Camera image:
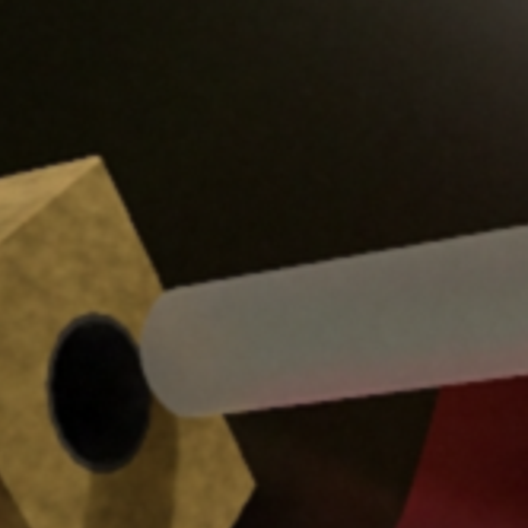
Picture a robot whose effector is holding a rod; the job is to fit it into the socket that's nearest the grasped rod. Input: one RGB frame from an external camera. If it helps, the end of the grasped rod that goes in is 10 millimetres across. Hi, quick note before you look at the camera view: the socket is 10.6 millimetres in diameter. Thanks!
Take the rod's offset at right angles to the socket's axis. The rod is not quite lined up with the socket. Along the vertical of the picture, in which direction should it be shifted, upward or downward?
Downward
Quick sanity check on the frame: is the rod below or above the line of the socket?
Above
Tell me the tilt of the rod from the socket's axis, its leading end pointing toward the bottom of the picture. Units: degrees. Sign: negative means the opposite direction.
0
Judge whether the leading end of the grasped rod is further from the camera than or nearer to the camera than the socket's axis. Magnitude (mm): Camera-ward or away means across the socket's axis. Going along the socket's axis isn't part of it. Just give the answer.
6 mm further
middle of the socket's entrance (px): (102, 392)
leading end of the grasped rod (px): (173, 354)
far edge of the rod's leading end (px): (208, 349)
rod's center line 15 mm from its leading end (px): (347, 327)
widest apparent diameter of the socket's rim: 147 px
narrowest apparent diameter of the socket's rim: 94 px
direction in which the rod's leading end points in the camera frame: [-0.92, 0.16, 0.35]
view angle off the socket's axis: 52°
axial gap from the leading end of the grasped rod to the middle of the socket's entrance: 2 mm
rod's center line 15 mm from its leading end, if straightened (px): (347, 327)
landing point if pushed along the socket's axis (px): (147, 358)
